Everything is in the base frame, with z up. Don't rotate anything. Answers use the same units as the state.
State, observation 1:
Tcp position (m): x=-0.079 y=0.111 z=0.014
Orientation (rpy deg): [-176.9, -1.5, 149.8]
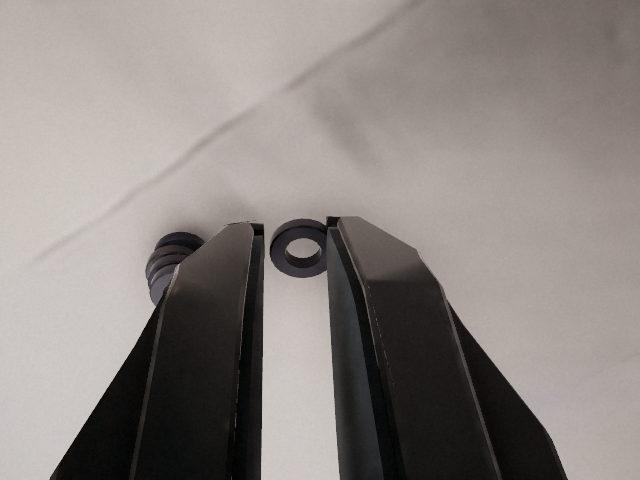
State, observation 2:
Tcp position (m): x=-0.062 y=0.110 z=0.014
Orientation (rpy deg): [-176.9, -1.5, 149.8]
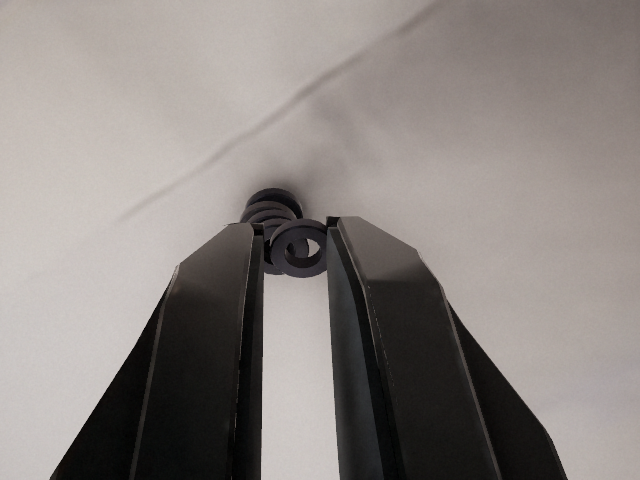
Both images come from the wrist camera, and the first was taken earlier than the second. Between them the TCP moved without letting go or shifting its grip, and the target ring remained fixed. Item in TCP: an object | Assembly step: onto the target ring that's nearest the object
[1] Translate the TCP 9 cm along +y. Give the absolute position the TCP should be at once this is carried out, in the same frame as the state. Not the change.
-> x=-0.062 y=0.200 z=0.014
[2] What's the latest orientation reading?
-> [-176.9, -1.5, 149.8]
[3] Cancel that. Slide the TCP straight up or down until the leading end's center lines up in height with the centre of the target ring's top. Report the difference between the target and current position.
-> x=0.000 y=0.000 z=-0.003
